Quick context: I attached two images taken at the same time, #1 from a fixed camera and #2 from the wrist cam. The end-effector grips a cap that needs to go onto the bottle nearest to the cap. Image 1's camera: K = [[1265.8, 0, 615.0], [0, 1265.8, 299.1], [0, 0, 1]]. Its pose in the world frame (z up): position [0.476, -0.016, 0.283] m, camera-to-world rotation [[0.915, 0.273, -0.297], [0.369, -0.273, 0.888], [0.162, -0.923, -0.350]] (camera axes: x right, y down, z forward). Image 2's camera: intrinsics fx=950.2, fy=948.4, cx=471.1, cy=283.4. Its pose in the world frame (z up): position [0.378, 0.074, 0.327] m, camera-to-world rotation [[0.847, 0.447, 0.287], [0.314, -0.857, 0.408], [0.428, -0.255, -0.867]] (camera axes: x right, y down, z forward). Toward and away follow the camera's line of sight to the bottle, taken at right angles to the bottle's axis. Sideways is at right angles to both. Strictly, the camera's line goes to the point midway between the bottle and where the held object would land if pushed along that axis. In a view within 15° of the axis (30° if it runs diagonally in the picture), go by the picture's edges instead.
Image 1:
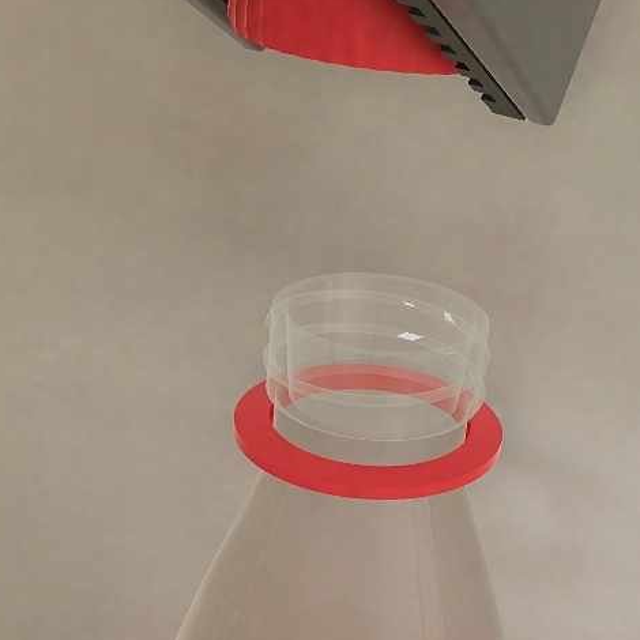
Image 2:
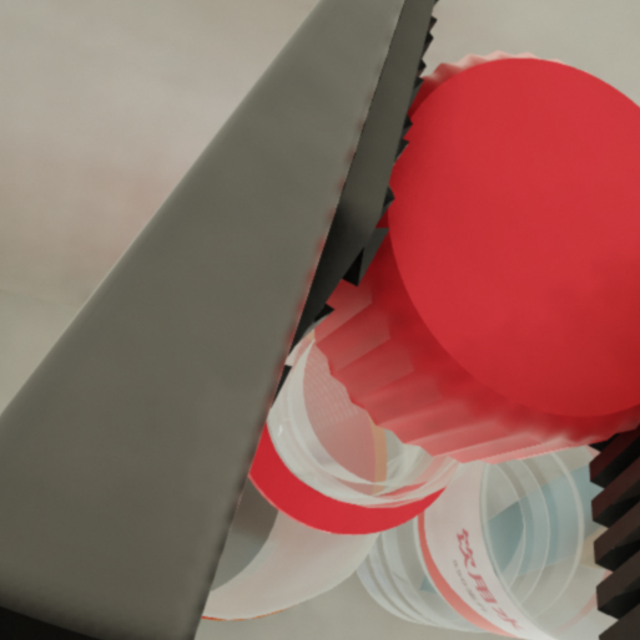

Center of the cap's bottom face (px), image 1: [369, 43]
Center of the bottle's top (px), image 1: [382, 312]
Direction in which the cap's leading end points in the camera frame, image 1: [-0.16, 0.93, 0.34]
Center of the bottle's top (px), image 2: [397, 388]
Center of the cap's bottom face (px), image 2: [467, 288]
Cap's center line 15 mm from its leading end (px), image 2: [555, 234]
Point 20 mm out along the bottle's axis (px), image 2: [471, 355]
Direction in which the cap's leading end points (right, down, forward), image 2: [-0.43, 0.27, 0.86]
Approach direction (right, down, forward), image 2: [-0.43, 0.26, 0.87]
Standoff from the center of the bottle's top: 30 mm
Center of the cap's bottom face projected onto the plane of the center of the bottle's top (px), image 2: [355, 355]
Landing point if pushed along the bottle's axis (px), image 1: [345, 294]
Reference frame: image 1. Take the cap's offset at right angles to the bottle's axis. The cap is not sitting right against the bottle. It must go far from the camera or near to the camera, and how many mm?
Near to the camera, by 4 mm.
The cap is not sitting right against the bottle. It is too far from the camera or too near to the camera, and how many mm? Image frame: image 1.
Too far from the camera, by 4 mm.
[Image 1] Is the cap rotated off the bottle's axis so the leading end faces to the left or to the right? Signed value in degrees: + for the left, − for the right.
0
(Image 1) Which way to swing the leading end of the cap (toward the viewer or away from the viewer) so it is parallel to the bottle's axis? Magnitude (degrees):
Away, 1 degree
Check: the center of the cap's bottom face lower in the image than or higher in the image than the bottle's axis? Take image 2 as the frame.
Higher
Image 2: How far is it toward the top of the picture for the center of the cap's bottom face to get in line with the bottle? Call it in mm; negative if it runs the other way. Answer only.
-6
